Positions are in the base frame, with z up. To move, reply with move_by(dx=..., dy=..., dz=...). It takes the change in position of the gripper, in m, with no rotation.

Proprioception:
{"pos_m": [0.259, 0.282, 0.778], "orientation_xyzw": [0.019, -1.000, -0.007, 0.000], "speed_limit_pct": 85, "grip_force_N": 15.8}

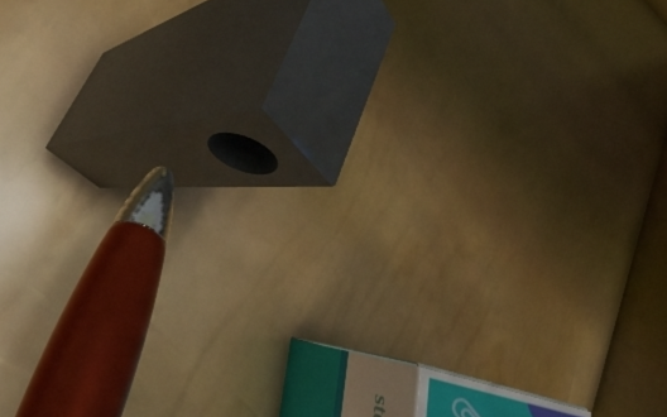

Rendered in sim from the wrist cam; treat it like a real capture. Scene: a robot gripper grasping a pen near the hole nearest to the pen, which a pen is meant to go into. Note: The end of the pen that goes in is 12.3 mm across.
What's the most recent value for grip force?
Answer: 15.8 N

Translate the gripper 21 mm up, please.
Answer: move_by(dx=0.000, dy=0.000, dz=0.021)
